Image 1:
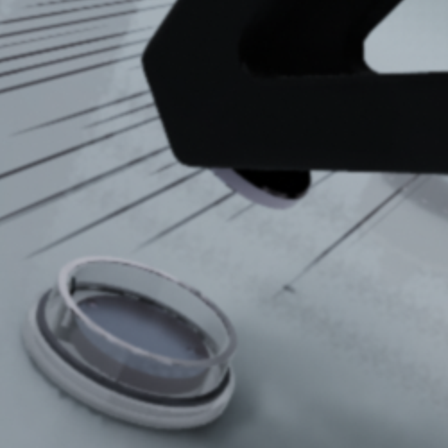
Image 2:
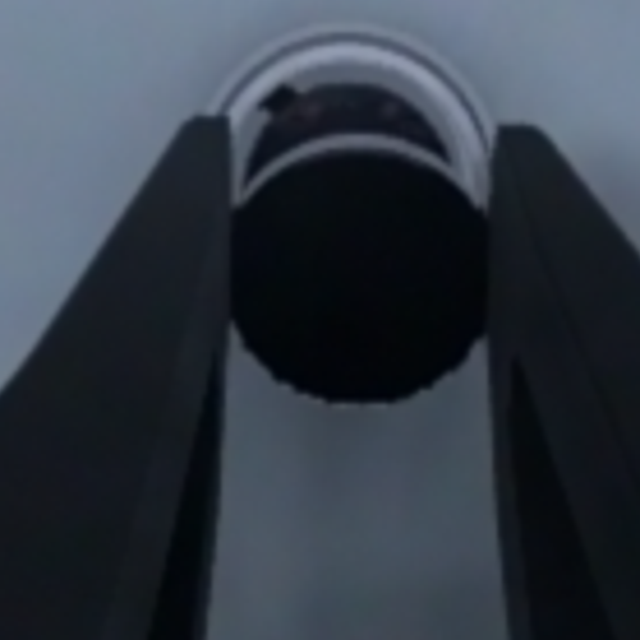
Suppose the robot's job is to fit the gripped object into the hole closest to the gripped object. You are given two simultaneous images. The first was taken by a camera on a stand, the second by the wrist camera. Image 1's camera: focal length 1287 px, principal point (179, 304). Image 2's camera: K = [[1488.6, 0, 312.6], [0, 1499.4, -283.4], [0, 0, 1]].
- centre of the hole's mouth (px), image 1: (149, 308)
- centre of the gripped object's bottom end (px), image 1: (235, 150)
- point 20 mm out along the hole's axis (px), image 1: (206, 177)
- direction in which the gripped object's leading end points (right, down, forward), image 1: [-0.61, 0.58, 0.54]
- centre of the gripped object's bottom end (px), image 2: (358, 258)
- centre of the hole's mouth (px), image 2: (347, 190)
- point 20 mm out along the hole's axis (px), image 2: (352, 221)
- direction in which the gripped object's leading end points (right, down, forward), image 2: [0.01, -0.16, 0.99]
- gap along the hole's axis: 24.9 mm
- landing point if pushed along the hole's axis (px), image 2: (351, 213)
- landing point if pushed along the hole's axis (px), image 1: (161, 315)

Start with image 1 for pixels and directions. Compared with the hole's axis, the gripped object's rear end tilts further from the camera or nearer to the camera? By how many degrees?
nearer, 9 degrees

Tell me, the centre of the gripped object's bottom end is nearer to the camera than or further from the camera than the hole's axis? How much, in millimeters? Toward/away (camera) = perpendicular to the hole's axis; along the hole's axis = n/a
nearer, 0.5 mm

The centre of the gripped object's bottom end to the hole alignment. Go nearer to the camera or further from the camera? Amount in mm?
further, 0.5 mm

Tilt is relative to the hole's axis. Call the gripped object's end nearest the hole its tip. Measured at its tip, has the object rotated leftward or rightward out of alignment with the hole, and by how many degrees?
Leftward, 18°

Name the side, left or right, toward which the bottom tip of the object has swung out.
left

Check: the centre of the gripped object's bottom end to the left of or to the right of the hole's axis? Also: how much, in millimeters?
right, 1.9 mm

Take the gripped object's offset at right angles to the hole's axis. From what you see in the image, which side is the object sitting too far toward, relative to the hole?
The right

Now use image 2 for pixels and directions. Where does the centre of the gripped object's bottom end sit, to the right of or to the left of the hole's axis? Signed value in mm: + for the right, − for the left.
0.3

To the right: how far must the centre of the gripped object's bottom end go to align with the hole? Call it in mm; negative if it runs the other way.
-0.3

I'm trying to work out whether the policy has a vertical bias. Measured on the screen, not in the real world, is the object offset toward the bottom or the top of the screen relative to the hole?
Bottom
